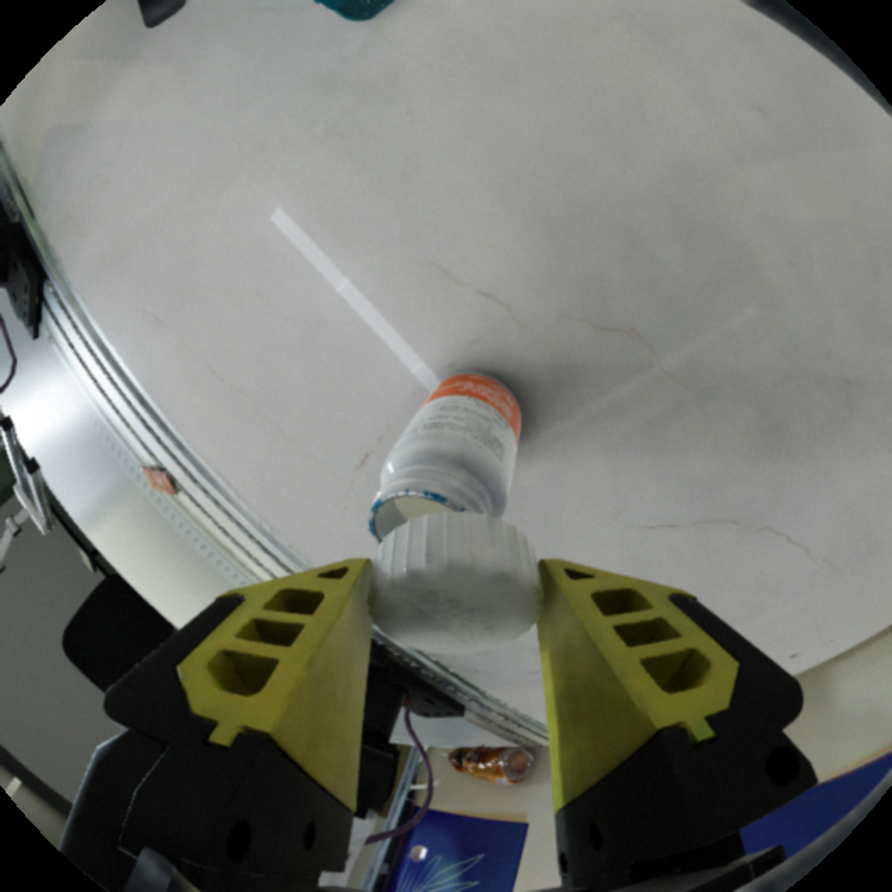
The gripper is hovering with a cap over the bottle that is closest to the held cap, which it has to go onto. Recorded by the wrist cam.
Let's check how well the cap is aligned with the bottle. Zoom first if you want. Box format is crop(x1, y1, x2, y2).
crop(320, 380, 650, 710)
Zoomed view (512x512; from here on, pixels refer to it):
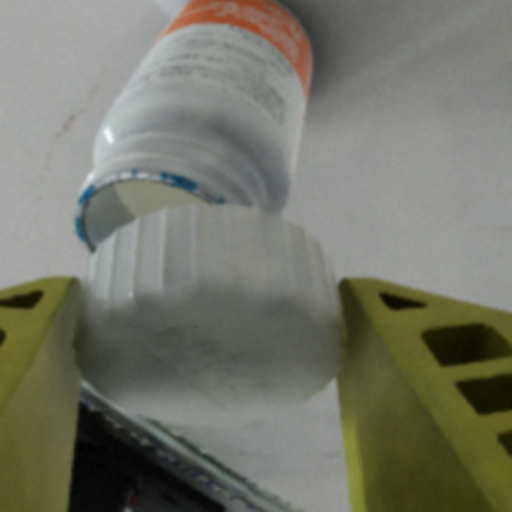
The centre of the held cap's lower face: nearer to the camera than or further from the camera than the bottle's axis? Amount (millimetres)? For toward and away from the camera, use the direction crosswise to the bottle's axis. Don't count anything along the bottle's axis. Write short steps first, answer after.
Leading end at [209, 293], bottle at [160, 245]
Gap along the axis ≈ 12.2 mm
Pushed straight on, it lands at [225, 242]
Its miss has a component of 24.4 px nearer to the camera
Scale that way ≈ 3.55 px/mm
Offset = 24.4 / 3.55 = 6.9 mm
Answer: Nearer, 6.9 mm
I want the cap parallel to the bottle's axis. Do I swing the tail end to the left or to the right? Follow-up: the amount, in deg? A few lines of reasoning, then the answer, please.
Leading end at [209, 293]
10 mm back along its center line: [210, 342]
If it were straight, that would be at [193, 340]
The difference has a component of 15.8 px to the right
At about 6.4 px/mm, that's 15.8 / 6.4 = 2.5 mm
Its tail end leans asin(2.5 / 10) = 14° that way, so its leading end points to the left
Answer: Left, 14°
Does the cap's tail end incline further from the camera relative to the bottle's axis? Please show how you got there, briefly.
Leading end at [209, 293]
10 mm back along its center line: [210, 342]
If it were straight, that would be at [193, 340]
The difference has a component of 2.1 px nearer to the camera
At about 3.45 px/mm, that's 2.1 / 3.45 = 0.6 mm
Its tail end leans asin(0.6 / 10) = 3° that way, so its leading end points further from the camera
Answer: No
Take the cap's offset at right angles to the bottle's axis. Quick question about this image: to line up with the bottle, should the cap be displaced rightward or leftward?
It should be displaced leftward.
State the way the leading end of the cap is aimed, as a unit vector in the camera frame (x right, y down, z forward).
[0.00, -0.55, 0.84]
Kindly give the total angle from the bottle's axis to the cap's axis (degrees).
15°
